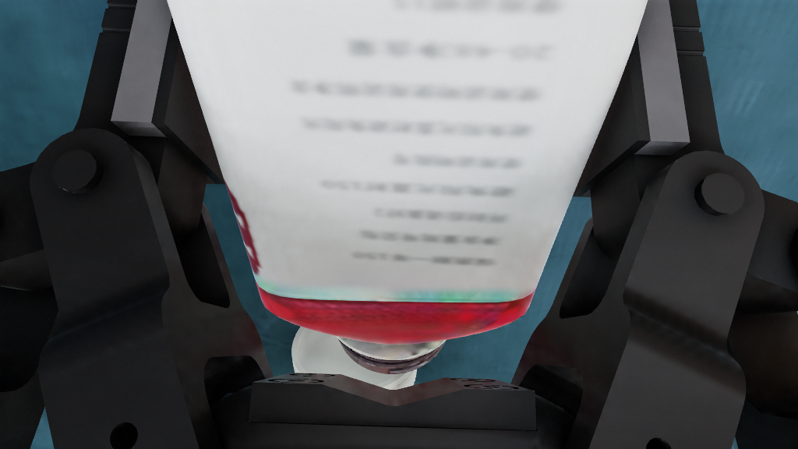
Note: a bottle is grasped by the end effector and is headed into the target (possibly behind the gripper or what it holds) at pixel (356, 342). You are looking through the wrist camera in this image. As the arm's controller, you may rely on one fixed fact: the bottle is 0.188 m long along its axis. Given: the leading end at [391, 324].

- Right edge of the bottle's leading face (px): [445, 324]
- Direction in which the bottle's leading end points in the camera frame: [-0.03, 0.71, 0.70]
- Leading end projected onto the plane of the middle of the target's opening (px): [390, 344]
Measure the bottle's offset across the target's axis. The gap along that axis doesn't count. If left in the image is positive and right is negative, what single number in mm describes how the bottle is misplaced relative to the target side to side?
-11.2 mm
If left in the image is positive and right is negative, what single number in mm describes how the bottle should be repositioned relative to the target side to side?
+11.2 mm
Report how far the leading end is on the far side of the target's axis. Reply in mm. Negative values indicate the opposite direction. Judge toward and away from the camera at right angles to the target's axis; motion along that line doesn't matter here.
-0.9
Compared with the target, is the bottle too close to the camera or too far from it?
Too close
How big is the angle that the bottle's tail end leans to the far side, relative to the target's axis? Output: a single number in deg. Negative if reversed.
-14
